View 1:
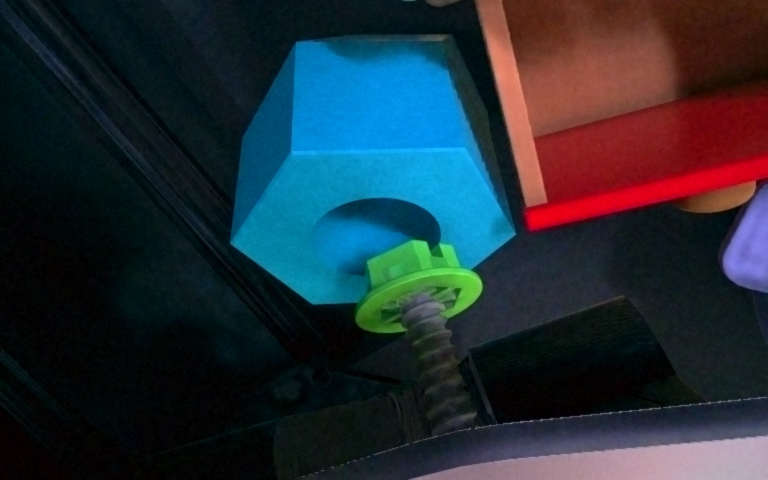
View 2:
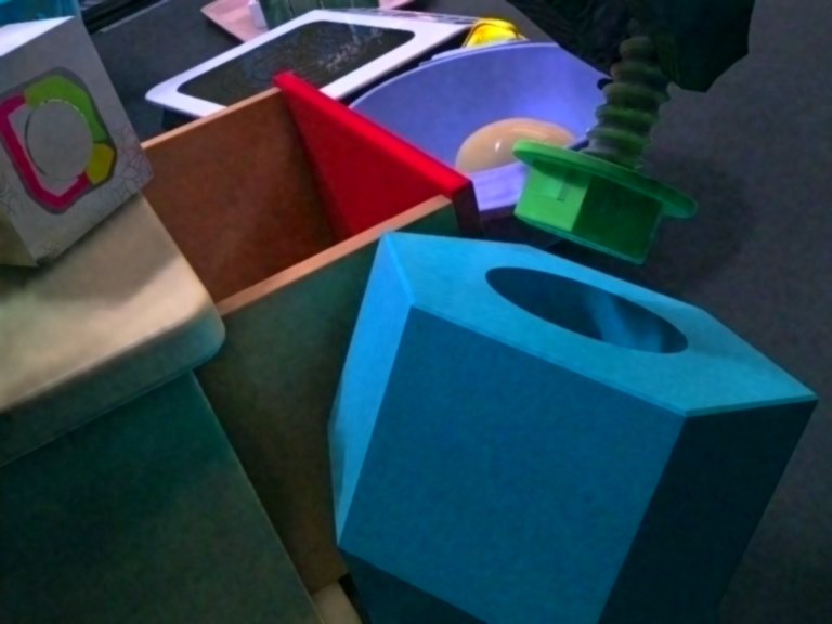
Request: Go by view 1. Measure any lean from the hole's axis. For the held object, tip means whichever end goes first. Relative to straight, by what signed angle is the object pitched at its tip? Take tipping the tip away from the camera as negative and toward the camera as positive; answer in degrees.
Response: +7°
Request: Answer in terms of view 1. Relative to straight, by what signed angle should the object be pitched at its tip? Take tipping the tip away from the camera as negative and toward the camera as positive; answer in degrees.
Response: -7°
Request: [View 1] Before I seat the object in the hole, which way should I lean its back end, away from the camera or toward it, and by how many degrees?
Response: Toward the camera, by 7 degrees.
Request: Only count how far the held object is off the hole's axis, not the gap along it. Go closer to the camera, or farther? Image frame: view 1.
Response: Farther.
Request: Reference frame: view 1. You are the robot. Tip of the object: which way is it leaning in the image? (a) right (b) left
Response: b
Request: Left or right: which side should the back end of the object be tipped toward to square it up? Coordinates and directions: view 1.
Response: Left
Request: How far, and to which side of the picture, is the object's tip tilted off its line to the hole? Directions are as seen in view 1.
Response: 10° to the left
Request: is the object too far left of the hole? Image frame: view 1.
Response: no
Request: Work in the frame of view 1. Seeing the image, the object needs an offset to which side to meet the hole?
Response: The left
